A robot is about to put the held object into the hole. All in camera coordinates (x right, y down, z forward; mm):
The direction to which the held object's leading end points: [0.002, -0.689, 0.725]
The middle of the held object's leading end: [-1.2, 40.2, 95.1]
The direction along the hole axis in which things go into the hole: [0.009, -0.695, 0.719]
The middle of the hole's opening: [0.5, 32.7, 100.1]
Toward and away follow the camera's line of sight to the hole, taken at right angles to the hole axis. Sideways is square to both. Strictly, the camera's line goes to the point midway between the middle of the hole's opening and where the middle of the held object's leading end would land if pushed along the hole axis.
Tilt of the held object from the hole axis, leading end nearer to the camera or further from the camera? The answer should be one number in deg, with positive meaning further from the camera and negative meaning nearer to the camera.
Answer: 1

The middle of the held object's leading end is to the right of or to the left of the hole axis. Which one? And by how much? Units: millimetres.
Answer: left, 1.6 mm

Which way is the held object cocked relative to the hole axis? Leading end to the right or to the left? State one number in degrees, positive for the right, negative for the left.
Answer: 0

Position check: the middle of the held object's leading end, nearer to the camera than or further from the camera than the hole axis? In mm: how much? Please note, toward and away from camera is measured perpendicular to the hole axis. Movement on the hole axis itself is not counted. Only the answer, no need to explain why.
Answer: further, 1.9 mm
